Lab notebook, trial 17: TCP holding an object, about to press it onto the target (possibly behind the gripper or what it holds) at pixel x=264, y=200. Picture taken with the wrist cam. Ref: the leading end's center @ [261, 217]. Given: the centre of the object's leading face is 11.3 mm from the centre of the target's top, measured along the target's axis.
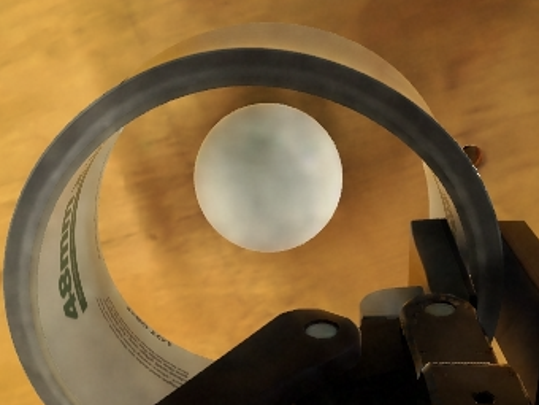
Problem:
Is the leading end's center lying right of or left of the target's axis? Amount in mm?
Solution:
0.2 mm left
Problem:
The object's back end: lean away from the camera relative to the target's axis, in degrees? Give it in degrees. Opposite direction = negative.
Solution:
-1.9
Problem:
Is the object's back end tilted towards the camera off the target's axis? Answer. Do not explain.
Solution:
yes
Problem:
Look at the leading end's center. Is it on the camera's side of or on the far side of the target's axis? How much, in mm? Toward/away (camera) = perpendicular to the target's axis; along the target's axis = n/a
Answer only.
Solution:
0.3 mm to the far side
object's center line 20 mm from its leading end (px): [256, 245]
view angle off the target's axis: 18.5°
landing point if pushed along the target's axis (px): [264, 201]
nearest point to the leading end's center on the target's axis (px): [262, 216]
